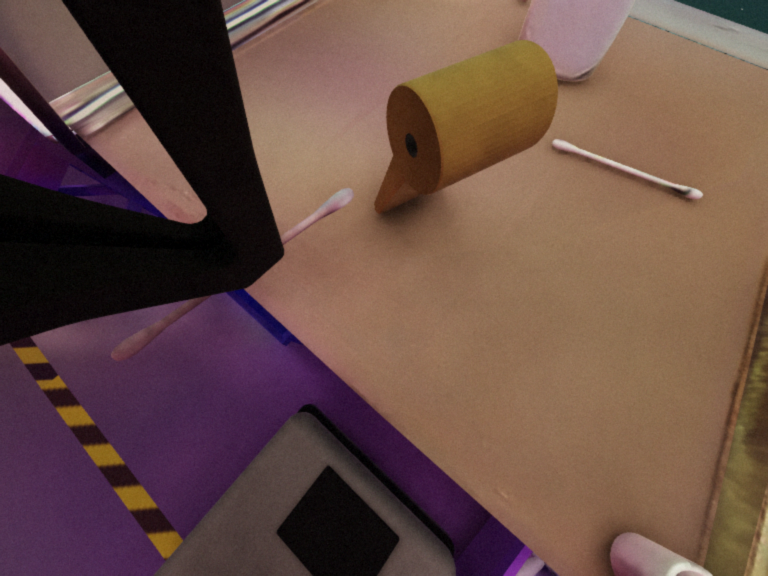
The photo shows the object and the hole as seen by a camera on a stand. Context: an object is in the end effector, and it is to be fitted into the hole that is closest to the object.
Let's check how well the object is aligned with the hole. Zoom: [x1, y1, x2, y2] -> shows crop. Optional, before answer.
[240, 70, 470, 300]
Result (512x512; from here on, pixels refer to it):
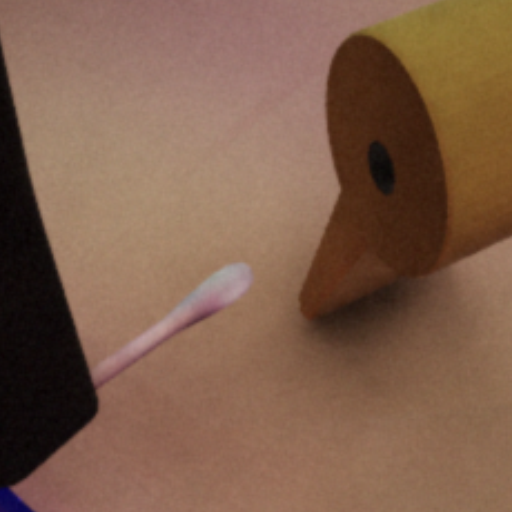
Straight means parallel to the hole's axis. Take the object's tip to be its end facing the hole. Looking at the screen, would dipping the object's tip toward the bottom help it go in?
Yes
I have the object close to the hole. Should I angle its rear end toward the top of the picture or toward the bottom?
Top
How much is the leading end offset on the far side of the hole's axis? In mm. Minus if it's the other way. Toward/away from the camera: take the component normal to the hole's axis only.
7.3
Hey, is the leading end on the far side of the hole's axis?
yes
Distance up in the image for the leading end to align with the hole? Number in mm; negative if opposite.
4.6
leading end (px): [251, 268]
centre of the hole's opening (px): [381, 168]
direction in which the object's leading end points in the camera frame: [0.77, -0.61, 0.16]
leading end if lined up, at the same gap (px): [249, 224]
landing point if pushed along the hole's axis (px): [369, 216]
